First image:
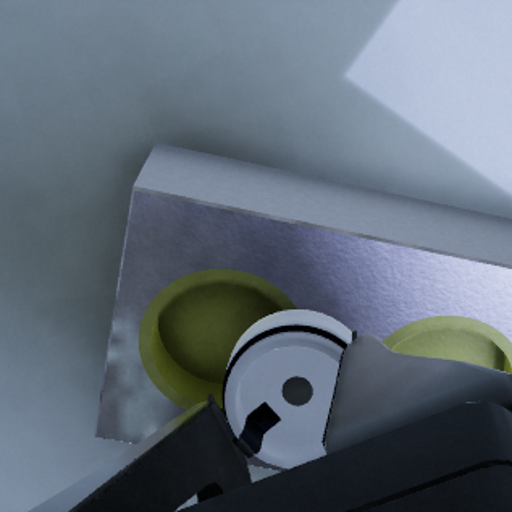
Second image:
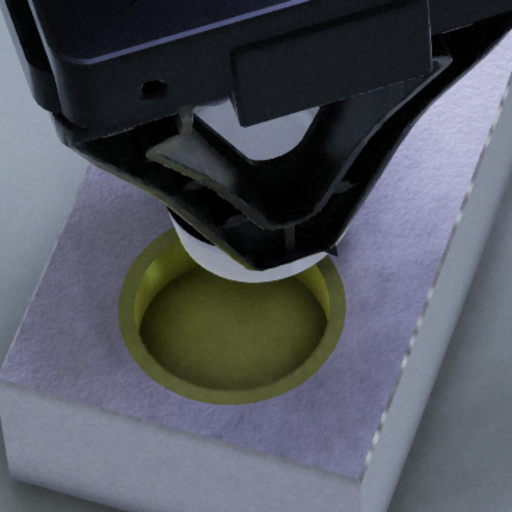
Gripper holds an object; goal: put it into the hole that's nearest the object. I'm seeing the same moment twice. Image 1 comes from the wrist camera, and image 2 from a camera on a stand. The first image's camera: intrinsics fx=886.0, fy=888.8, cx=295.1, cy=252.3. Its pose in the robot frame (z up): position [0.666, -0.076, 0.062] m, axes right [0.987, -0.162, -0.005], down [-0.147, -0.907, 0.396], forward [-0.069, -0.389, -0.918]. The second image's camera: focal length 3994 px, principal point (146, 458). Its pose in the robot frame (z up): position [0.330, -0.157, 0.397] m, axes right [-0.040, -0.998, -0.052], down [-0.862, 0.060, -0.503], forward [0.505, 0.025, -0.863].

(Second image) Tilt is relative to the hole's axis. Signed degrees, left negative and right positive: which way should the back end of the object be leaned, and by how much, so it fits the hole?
+11°
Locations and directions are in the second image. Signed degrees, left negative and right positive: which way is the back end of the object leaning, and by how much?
-11°
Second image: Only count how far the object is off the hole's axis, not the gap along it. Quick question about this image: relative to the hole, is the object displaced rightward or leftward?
It's displaced rightward.
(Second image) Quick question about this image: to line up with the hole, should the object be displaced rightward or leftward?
It should be displaced leftward.
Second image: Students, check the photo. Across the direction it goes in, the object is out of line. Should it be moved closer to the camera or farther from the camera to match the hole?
Closer
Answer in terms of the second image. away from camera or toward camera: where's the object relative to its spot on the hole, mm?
away from camera, 13.9 mm
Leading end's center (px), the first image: (299, 377)
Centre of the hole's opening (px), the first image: (223, 346)
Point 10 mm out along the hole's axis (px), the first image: (219, 373)
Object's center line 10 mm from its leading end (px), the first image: (296, 397)
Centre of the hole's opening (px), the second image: (231, 307)
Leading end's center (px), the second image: (266, 203)
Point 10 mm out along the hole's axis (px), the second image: (229, 269)
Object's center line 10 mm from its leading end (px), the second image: (251, 166)
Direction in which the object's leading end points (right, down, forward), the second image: [0.23, 0.47, 0.85]
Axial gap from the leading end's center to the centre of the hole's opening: 5.4 mm
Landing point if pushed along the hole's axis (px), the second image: (267, 224)
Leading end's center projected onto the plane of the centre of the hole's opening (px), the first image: (299, 362)
